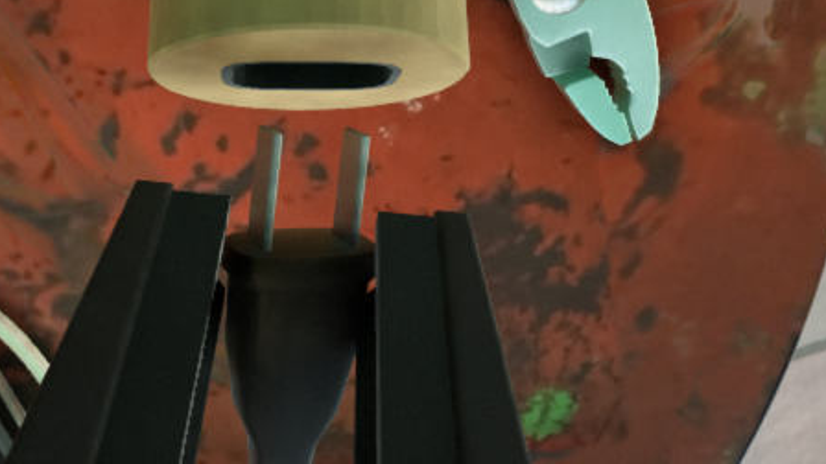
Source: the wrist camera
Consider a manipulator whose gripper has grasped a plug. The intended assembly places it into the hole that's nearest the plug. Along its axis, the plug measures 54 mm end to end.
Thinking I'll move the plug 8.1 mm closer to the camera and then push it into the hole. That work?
No. That move goes the wrong way. Swing the plug's rear end 7° right and 20° closer to the camera, pivoting on its leading end. Move the plug 8.1 mm farther from the camera. Then push it straight in.

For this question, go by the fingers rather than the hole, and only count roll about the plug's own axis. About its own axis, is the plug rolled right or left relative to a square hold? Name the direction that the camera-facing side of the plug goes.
Right

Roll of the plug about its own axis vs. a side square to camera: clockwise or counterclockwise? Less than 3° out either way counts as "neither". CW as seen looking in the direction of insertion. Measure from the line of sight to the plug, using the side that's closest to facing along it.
Clockwise

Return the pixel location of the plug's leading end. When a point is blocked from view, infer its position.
(314, 129)

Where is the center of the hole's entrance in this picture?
(311, 76)

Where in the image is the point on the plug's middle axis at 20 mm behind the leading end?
(300, 268)

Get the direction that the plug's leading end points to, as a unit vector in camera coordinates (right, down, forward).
[0.11, -0.99, -0.07]

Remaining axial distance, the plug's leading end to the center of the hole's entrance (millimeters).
9.7 mm

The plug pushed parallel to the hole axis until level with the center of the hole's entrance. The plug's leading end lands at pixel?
(314, 62)
